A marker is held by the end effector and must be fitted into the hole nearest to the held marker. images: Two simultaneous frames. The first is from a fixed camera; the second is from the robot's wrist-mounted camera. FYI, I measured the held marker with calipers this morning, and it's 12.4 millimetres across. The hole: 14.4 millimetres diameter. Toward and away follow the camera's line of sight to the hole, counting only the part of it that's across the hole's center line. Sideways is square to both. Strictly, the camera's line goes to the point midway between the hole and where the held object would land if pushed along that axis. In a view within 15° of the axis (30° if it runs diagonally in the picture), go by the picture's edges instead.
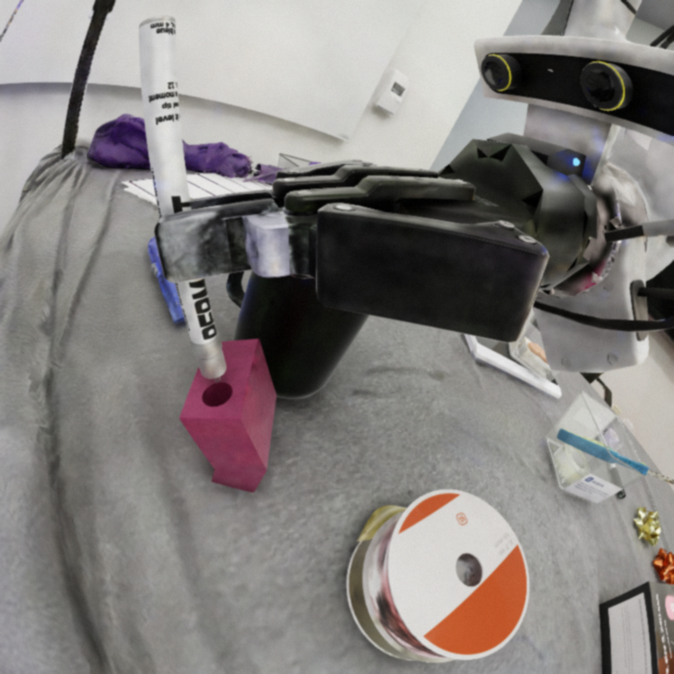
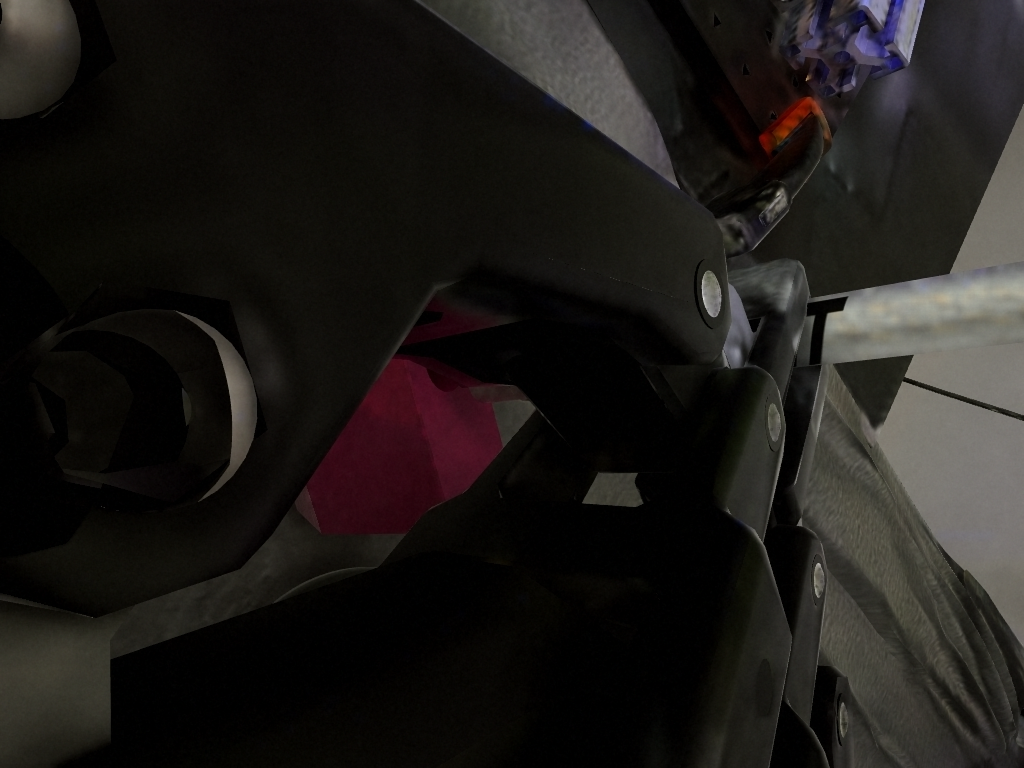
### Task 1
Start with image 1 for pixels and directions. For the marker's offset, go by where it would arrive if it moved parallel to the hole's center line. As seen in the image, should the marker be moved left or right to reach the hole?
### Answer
Left

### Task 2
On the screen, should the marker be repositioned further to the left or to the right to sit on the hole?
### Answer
It should be repositioned further to the left.

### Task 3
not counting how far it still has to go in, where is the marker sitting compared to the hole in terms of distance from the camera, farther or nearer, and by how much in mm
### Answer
farther, 5 mm

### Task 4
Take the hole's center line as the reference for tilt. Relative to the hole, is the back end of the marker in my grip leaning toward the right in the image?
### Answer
Yes

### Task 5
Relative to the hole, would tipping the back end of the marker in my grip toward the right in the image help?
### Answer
No
